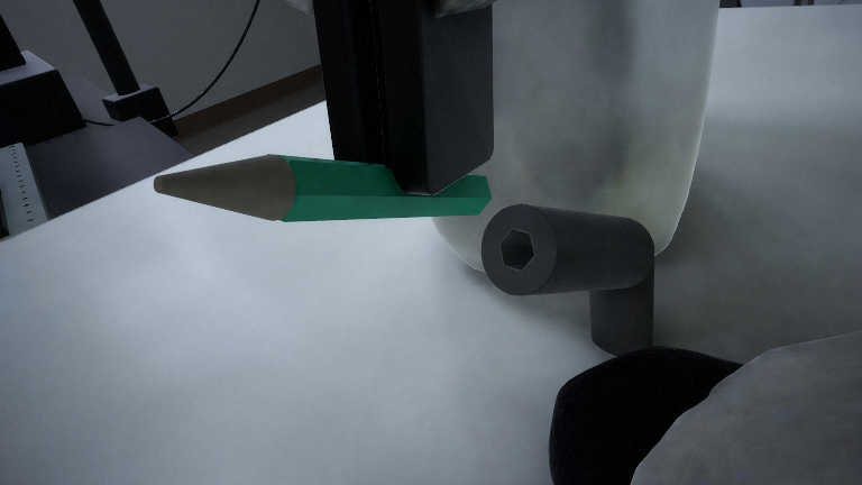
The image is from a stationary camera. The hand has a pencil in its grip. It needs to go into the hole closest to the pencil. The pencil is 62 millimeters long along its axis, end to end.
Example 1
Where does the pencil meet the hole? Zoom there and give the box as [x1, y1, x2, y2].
[290, 50, 590, 350]
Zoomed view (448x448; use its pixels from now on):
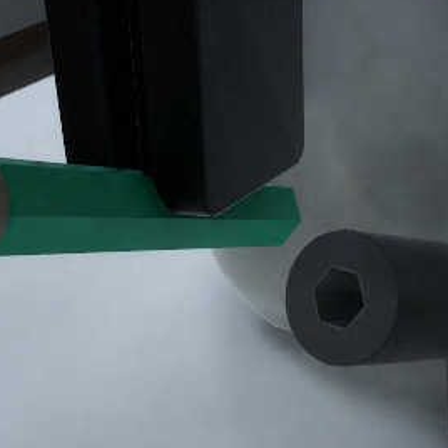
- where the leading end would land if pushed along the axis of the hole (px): (355, 225)
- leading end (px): (274, 213)
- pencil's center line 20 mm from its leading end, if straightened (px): (158, 197)
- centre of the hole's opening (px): (338, 297)

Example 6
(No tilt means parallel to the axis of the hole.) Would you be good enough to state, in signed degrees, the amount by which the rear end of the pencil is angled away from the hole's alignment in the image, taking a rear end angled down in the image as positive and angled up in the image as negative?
+4°

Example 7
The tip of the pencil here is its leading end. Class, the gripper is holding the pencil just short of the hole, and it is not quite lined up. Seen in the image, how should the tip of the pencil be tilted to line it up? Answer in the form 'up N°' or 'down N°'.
down 4°
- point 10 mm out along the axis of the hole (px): (295, 296)
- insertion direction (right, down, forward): [0.69, 0.02, 0.73]

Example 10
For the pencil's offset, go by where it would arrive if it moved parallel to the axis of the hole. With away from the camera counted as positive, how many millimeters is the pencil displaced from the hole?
-2 mm

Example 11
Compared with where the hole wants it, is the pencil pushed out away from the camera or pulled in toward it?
Pulled in

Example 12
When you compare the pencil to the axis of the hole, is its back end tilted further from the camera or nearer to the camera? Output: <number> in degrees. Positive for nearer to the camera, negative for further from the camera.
10
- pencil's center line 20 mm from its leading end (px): (182, 211)
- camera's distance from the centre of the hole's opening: 12.1 cm
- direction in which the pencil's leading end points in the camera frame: [0.55, -0.06, 0.83]
